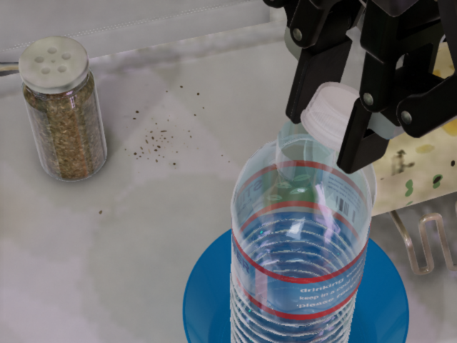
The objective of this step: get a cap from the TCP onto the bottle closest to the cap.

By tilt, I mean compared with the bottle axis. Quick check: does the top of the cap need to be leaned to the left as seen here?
Yes.
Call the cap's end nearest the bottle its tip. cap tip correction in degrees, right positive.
23
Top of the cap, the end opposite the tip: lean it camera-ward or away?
Camera-ward
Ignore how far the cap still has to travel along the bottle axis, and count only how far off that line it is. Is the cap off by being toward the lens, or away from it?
Toward the lens, 5.4 mm.
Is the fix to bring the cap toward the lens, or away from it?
Away from the lens, 5.4 mm.
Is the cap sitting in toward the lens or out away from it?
in
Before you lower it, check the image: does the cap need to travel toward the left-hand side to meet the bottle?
Yes
